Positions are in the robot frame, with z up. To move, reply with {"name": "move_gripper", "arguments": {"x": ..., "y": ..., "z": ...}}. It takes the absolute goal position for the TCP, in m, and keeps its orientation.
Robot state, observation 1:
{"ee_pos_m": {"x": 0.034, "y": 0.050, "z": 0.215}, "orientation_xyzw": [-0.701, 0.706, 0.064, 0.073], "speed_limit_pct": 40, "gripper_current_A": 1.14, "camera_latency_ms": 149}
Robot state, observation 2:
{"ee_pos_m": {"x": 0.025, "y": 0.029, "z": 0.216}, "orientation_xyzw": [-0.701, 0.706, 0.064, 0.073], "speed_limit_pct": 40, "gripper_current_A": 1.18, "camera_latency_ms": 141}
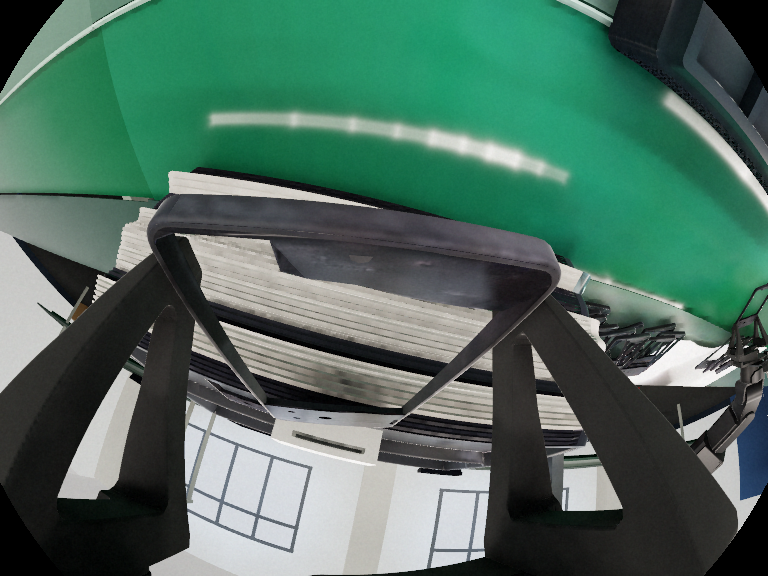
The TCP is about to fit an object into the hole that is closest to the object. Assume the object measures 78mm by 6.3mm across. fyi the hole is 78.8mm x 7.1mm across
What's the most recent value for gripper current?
1.18 A
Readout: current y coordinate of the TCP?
0.029
